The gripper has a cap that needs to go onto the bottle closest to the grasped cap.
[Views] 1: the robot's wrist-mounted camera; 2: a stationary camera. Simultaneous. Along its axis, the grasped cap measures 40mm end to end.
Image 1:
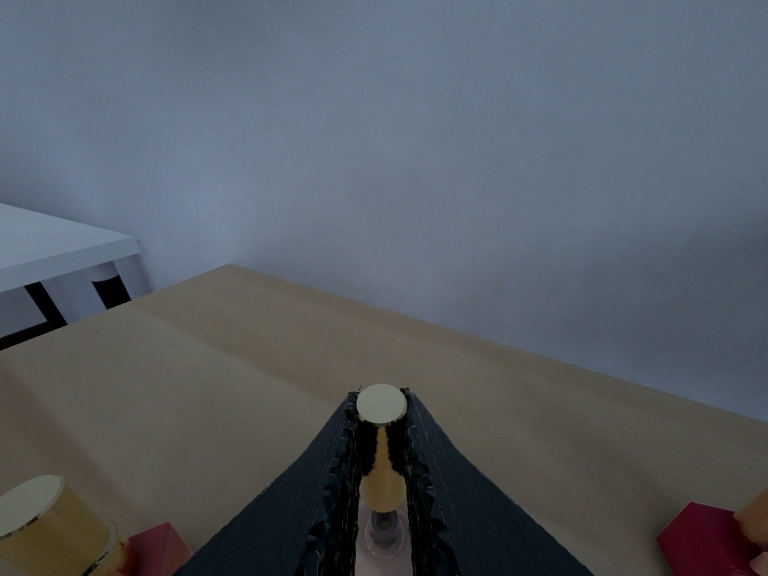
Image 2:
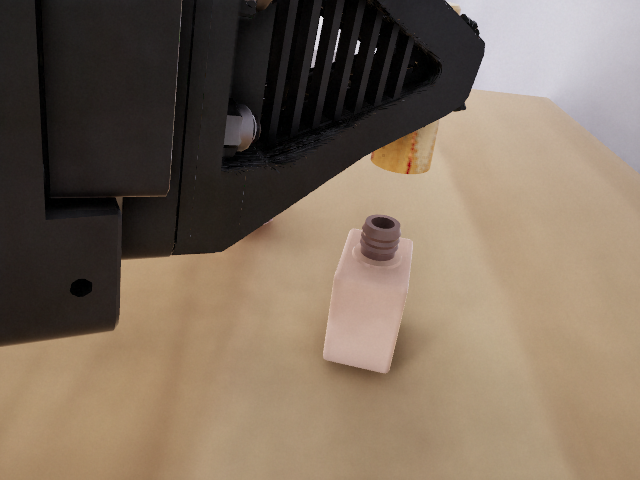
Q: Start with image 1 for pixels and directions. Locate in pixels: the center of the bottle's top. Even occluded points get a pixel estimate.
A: [384, 518]

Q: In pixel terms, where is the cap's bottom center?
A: [383, 484]

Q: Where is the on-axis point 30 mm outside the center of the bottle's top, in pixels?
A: [384, 470]

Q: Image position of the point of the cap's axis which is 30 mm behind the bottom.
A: [381, 425]

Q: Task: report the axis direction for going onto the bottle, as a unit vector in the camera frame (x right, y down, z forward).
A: [0.01, 0.88, 0.47]

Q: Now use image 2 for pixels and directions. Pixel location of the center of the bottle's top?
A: [383, 222]

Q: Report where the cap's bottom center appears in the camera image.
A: [400, 162]

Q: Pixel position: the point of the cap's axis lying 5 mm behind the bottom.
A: [403, 144]

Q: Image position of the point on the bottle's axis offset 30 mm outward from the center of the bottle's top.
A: [402, 119]

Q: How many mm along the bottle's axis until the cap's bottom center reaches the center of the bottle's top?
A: 18 mm

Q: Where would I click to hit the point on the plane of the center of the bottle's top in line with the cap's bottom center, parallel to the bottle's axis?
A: [388, 221]

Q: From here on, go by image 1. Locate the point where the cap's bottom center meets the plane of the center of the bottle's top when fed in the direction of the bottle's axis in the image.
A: [384, 512]

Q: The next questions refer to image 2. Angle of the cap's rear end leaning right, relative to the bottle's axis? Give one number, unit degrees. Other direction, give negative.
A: 0

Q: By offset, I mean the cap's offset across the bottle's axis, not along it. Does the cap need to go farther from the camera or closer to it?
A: Closer to the camera, by 1 mm.

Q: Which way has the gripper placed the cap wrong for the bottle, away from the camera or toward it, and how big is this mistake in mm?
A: Away from the camera, 1 mm.

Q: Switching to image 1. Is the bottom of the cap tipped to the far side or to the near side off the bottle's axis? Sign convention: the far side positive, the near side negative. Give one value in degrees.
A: 0

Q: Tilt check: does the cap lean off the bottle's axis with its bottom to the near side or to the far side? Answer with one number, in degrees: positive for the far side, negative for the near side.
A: 0
